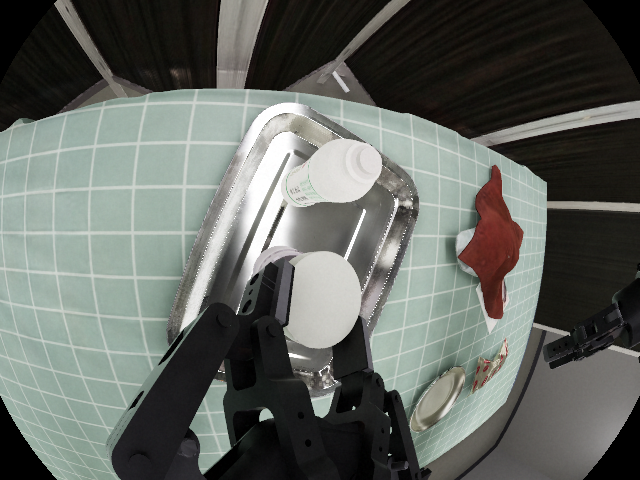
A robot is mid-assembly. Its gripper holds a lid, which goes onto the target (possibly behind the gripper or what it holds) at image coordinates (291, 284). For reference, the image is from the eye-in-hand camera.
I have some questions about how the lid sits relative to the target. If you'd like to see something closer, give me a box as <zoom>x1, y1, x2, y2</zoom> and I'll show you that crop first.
<zoom>240, 220, 400, 380</zoom>
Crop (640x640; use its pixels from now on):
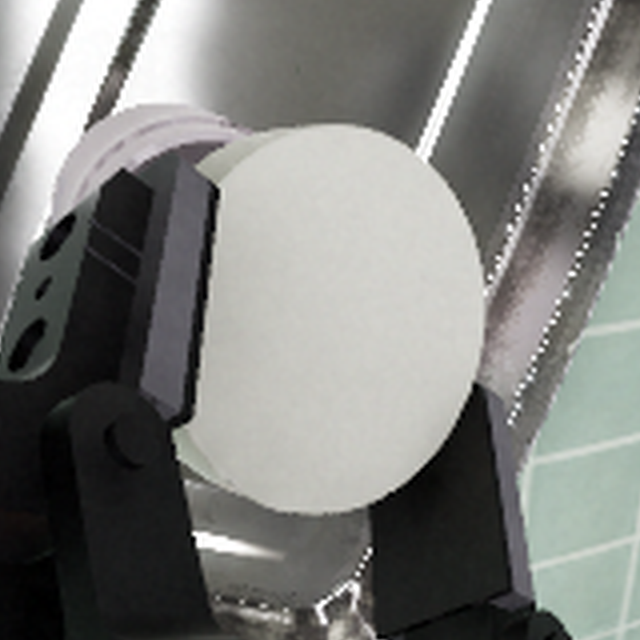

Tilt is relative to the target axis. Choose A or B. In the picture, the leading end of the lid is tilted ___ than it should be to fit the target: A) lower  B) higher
A

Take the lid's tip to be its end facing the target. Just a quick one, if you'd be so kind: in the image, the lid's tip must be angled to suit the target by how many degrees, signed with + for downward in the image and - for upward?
-10°

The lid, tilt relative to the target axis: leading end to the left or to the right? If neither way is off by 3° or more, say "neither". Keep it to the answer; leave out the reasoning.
Left

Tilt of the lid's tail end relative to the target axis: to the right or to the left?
Right
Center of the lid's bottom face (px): (296, 315)
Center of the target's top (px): (206, 256)
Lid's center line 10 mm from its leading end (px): (338, 321)
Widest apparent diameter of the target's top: 253 px
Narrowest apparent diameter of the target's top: 236 px
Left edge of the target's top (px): (79, 267)
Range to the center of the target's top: 17.5 cm
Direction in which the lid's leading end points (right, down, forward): [-0.58, 0.11, 0.81]
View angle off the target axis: 21°
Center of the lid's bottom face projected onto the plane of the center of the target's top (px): (220, 249)
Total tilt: 18°
